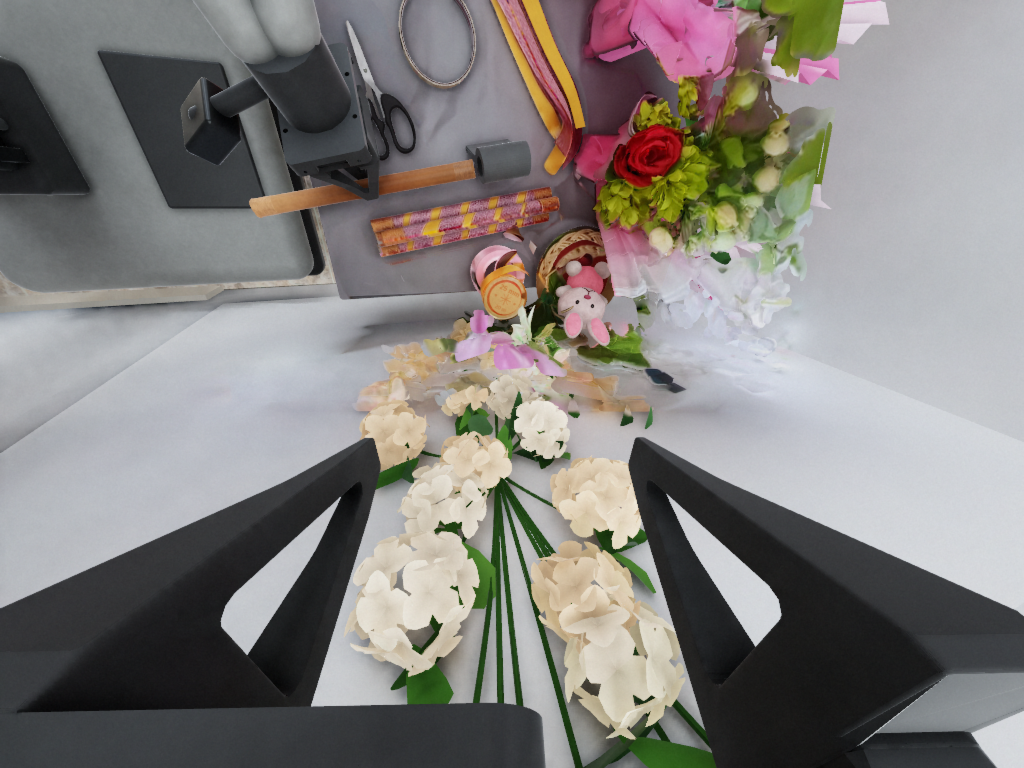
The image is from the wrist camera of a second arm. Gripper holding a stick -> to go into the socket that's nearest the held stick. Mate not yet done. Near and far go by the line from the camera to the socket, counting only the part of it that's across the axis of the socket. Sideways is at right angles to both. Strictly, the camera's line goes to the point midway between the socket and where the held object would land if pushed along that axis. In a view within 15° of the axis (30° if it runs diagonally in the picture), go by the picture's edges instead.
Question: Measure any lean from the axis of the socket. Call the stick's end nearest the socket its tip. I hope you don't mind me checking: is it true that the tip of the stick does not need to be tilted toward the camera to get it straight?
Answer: Yes

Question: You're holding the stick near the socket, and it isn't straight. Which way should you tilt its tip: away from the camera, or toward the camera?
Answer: away
